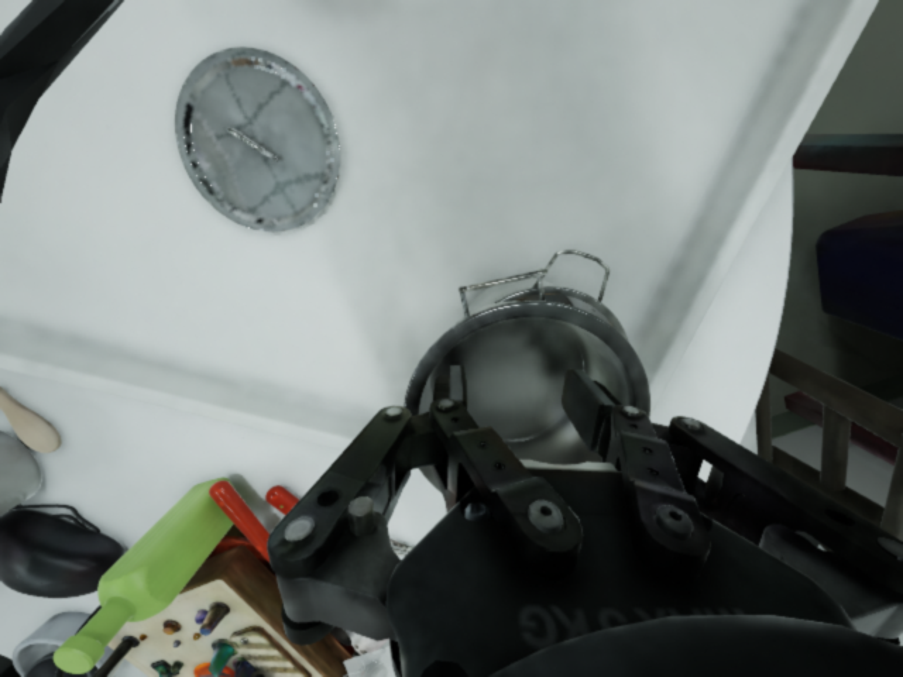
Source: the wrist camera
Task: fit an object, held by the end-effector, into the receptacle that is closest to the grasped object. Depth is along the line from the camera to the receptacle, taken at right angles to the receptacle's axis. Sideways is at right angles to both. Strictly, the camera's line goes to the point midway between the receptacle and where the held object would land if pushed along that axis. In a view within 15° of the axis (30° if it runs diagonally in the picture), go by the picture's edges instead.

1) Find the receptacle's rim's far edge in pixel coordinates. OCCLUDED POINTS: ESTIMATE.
(571, 437)
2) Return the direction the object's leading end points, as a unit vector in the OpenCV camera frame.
[0.01, -0.30, 0.95]
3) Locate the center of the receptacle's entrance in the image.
(542, 374)
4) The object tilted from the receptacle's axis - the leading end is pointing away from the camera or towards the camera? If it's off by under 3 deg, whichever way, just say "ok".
ok
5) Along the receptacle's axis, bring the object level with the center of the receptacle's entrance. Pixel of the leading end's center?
(508, 376)
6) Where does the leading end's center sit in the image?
(508, 377)
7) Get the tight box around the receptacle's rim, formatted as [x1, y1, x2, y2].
[460, 294, 624, 444]
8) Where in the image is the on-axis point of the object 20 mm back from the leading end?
(515, 394)
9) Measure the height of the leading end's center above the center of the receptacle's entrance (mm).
1.6
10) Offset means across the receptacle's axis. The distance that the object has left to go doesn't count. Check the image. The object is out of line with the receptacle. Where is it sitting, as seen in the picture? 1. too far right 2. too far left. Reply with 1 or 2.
2
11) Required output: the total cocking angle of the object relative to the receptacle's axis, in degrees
0
